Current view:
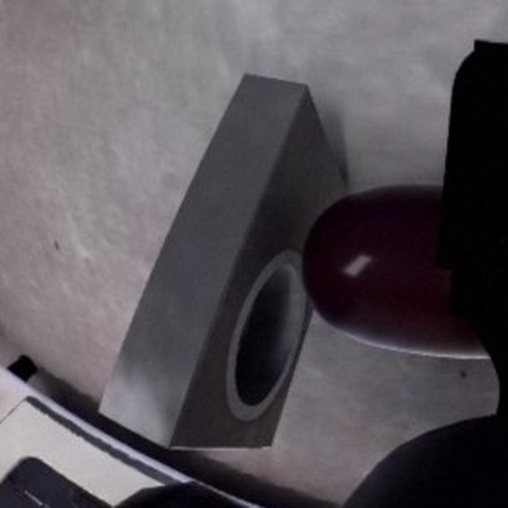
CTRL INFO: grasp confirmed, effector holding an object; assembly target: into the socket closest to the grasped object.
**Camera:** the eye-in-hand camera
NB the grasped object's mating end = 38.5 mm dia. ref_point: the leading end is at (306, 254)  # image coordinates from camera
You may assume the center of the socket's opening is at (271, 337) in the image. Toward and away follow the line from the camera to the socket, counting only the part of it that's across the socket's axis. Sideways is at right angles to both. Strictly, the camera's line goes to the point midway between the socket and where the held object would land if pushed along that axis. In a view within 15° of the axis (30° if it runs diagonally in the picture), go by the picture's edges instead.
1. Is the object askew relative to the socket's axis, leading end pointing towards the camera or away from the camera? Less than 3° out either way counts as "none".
none
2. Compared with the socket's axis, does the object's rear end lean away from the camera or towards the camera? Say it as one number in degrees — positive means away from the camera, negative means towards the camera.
0
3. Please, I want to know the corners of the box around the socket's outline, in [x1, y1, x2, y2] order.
[235, 265, 301, 406]
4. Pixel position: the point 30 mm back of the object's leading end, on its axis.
(421, 272)
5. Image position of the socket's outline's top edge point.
(290, 265)
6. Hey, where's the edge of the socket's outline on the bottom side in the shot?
(253, 406)
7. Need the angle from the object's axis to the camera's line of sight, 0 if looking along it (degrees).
72°
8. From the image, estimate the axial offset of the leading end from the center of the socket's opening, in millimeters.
4.1 mm
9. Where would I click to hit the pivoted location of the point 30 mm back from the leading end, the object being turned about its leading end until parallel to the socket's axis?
(420, 281)
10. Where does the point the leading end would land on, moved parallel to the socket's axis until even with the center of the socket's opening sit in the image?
(291, 250)
